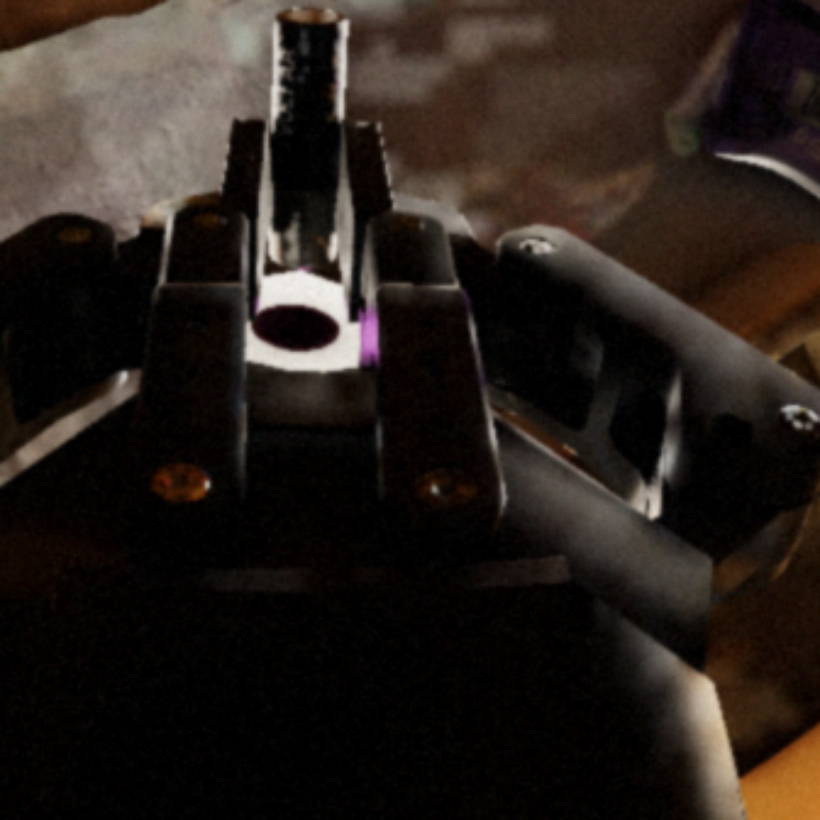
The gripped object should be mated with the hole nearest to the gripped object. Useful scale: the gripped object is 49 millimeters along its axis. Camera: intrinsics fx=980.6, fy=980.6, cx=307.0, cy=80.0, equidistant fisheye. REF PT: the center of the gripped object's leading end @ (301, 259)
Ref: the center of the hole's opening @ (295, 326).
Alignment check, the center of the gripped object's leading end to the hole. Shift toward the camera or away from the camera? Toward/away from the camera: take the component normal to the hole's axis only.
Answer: away

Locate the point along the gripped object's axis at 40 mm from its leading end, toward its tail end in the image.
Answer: (316, 64)

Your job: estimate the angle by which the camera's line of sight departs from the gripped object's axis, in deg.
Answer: 63°

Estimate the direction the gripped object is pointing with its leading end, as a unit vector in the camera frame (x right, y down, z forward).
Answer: [-0.07, 0.95, 0.29]

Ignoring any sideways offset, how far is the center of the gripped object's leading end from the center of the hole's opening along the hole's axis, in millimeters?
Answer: 16.5 mm

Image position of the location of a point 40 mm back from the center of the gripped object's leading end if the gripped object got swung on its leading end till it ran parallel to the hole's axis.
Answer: (319, 63)

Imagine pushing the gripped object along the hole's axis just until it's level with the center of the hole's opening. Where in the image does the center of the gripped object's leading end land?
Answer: (295, 331)
